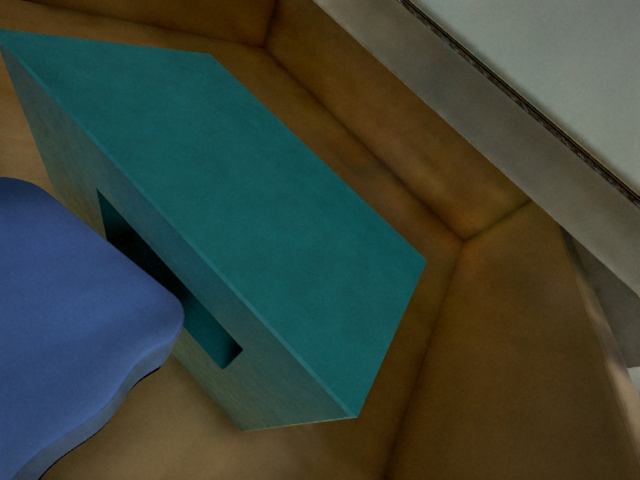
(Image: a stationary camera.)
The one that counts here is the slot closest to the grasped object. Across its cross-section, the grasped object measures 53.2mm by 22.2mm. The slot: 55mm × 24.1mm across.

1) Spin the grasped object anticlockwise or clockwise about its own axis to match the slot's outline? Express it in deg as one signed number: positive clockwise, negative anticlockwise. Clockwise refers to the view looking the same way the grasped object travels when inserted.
0
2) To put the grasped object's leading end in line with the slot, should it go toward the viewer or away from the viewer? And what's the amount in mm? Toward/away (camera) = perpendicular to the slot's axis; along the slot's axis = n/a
3.4 mm toward
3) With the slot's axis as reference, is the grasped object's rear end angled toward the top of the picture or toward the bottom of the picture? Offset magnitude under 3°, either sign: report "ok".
down
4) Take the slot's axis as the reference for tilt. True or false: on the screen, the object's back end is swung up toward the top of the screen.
False
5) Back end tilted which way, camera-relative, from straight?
Toward the camera.
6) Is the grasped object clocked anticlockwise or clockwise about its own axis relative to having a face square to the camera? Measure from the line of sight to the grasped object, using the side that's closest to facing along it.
anticlockwise
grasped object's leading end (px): (111, 266)
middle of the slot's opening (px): (164, 286)
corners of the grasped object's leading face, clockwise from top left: (33, 176), (188, 302), (173, 338), (47, 237)
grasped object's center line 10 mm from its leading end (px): (64, 291)
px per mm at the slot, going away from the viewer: 1.2
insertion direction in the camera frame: [0.53, -0.44, 0.72]
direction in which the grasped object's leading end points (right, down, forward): [0.37, -0.47, 0.80]
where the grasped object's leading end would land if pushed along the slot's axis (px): (137, 254)
